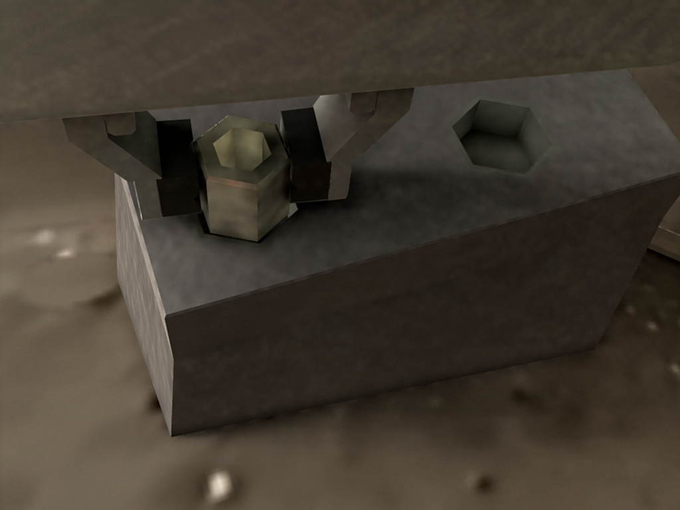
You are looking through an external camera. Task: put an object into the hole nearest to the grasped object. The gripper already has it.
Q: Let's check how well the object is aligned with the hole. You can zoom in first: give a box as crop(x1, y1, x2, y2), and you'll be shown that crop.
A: crop(110, 130, 290, 310)
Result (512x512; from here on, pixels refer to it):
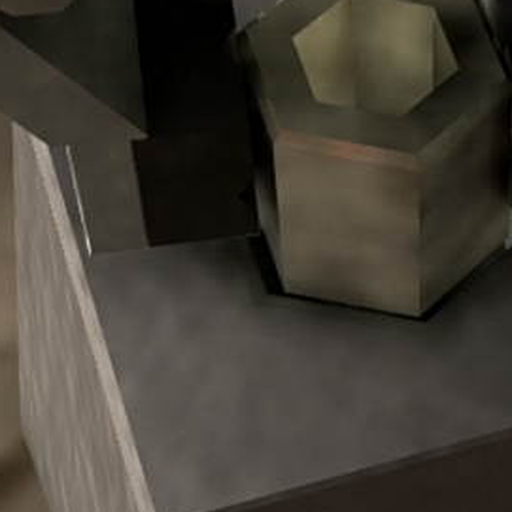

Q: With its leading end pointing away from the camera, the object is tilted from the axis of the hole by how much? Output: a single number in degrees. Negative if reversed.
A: -1

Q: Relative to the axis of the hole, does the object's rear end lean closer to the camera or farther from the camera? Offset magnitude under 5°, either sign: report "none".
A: none

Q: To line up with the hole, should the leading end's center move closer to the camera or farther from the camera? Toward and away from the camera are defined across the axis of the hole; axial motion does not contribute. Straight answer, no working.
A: Farther

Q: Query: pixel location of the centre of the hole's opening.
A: (379, 197)

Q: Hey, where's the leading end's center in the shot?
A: (378, 211)

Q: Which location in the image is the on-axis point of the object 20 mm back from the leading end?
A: (375, 69)

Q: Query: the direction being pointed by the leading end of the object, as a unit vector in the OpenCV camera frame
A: [-0.09, 0.54, 0.83]

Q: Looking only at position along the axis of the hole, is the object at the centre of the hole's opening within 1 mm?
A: Yes

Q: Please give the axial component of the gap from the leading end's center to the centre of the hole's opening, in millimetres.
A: 1 mm

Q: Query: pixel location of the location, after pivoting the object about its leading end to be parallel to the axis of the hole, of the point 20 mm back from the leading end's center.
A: (374, 73)

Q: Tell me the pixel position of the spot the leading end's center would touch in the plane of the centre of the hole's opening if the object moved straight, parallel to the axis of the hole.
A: (379, 215)
